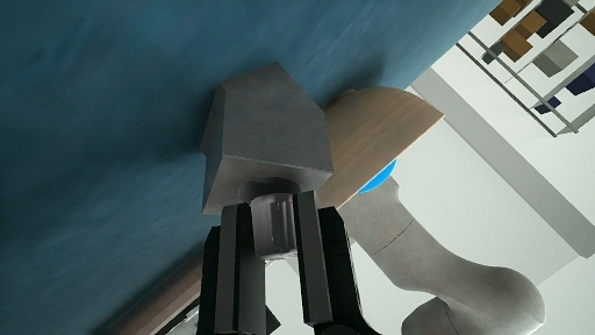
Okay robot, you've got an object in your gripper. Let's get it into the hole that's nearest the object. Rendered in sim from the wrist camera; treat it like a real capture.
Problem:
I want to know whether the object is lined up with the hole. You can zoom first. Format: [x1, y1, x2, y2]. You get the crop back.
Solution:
[200, 110, 360, 270]
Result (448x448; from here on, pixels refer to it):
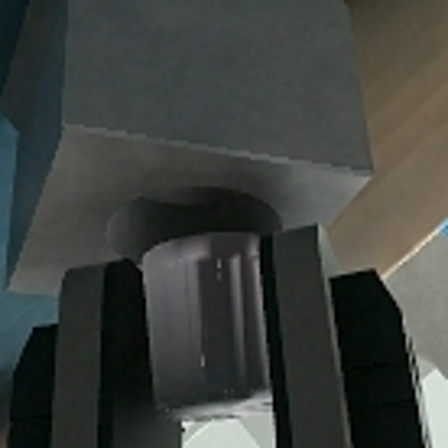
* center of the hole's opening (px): (194, 233)
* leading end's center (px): (213, 256)
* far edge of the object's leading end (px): (213, 277)
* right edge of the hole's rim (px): (282, 229)
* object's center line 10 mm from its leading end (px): (219, 339)
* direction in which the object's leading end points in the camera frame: [-0.10, -0.91, 0.40]
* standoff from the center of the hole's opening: 5.2 mm
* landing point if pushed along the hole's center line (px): (211, 218)
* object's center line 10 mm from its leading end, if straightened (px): (216, 335)

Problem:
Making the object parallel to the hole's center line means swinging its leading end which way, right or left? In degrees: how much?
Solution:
2° right

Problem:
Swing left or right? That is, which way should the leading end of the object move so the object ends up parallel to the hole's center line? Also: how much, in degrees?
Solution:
2° right

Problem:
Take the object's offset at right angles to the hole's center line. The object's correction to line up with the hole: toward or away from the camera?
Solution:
Away

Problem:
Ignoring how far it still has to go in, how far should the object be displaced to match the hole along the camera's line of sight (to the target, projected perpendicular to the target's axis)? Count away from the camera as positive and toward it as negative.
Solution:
+3.3 mm

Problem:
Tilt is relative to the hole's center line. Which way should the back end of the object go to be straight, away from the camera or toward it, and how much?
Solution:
Toward the camera, 10 degrees.
